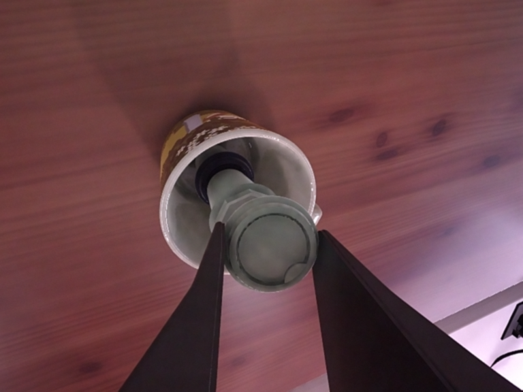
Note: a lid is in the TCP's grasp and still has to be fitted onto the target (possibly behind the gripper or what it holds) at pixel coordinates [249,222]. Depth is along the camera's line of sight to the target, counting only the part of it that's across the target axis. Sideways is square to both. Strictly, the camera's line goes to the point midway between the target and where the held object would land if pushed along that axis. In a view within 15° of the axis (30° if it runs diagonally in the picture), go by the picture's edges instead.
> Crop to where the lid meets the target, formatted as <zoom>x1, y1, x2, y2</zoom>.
<zoom>140, 110, 330, 300</zoom>
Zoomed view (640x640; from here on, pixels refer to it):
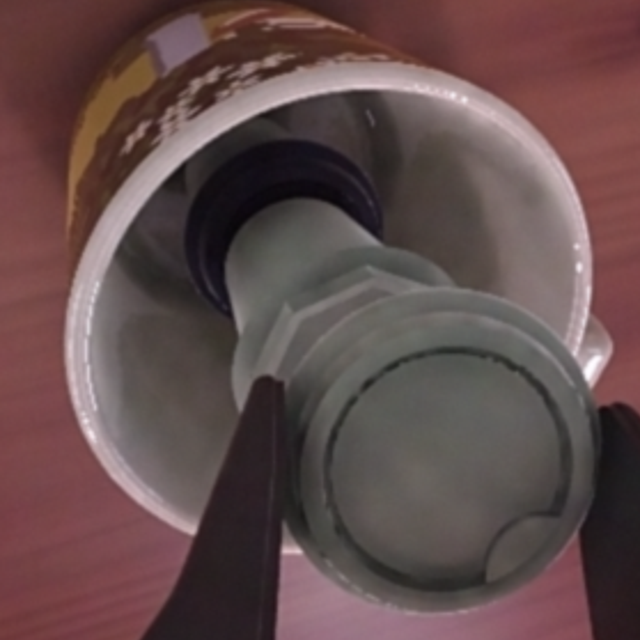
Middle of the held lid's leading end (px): (437, 450)
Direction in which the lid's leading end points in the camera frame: [-0.15, -0.15, 0.98]
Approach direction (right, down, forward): [-0.35, -0.43, 0.83]
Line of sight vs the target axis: 37 degrees
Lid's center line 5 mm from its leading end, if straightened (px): (455, 477)
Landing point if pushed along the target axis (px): (354, 324)

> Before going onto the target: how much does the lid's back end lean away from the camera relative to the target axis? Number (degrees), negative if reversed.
-22

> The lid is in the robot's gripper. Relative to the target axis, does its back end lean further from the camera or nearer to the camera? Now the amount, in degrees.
22 degrees nearer

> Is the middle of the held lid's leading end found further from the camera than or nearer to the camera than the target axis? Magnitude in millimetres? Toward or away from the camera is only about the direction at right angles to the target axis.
8 mm nearer
